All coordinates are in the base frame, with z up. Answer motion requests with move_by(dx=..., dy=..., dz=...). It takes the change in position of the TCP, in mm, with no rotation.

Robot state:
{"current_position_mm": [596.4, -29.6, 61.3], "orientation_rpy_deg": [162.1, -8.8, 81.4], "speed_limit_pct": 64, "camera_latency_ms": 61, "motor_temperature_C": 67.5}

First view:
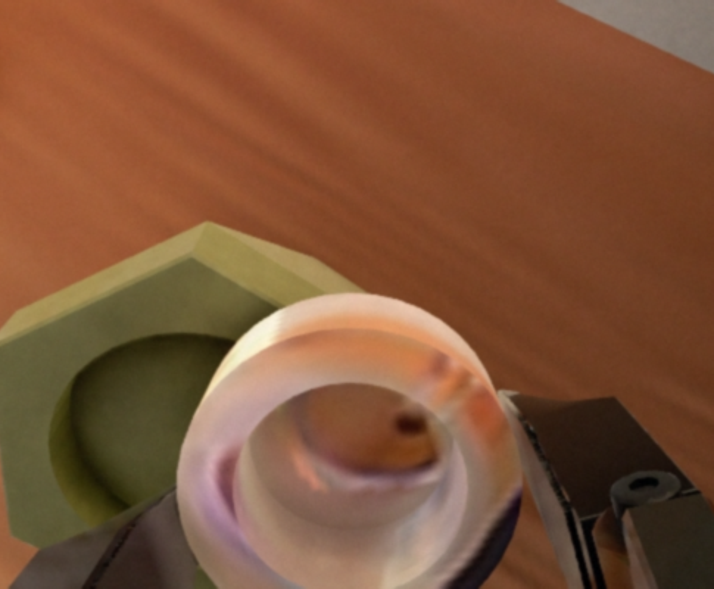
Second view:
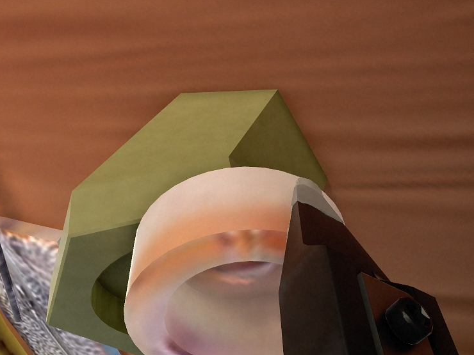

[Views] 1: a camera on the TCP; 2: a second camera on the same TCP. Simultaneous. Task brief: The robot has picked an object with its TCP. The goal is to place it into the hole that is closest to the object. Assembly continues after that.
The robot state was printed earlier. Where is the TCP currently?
[596.4, -29.6, 61.3]
